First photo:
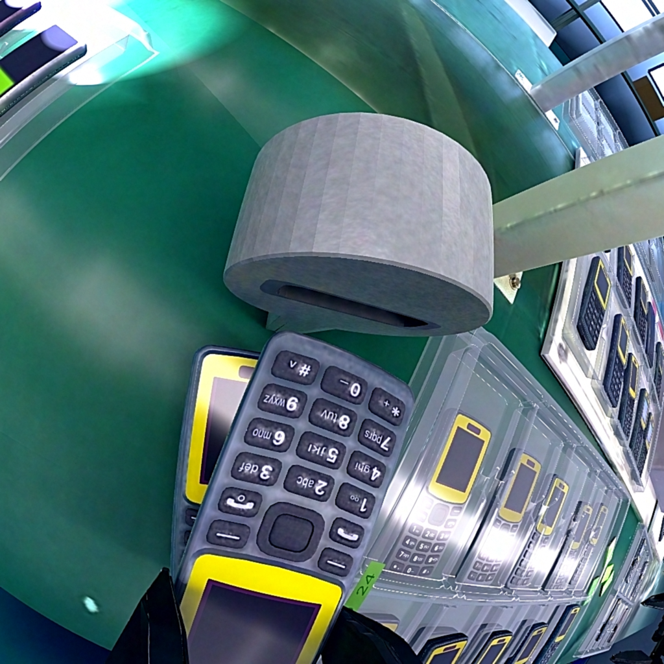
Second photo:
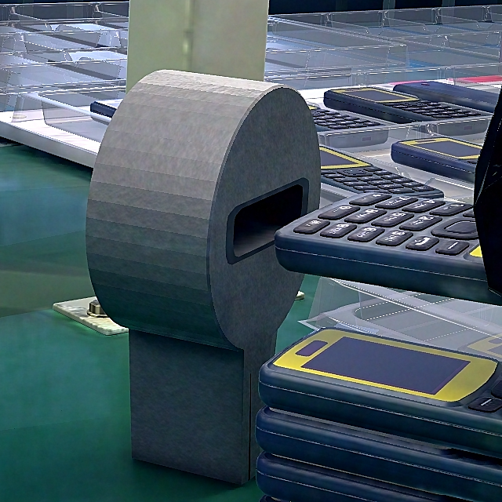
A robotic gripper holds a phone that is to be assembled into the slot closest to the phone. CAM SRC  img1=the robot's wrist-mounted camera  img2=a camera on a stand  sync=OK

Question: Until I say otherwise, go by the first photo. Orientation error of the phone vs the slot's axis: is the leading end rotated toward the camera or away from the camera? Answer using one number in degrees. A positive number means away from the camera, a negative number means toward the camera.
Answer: 11

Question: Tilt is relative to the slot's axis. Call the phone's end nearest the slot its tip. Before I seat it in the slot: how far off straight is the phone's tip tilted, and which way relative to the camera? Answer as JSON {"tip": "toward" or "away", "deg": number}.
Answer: {"tip": "away", "deg": 11}

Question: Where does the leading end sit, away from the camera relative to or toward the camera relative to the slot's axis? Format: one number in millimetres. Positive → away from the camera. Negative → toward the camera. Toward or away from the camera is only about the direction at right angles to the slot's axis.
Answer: -0.1

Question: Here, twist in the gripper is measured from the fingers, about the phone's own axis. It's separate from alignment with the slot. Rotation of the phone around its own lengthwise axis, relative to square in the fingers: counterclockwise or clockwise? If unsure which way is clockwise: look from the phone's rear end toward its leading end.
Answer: counterclockwise

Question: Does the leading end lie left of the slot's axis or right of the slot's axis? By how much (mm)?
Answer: left, 0.1 mm

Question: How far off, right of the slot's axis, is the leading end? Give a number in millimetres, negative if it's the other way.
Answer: -0.1

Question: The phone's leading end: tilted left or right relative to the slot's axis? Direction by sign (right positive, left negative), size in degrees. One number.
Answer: 11

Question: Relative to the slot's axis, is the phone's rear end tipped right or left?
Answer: left

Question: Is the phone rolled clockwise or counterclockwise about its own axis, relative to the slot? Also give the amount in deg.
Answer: counterclockwise, 7°
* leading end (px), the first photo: [349, 355]
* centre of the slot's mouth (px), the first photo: [355, 309]
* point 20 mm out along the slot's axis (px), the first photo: [346, 374]
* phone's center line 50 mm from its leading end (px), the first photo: [290, 517]
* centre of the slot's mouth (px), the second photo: [269, 219]
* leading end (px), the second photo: [312, 226]
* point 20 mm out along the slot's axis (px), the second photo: [330, 229]
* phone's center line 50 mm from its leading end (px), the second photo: [457, 247]
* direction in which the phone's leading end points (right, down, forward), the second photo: [-0.77, -0.12, 0.63]
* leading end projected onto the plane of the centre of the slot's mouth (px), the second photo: [269, 219]
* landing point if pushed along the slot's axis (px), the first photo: [355, 308]
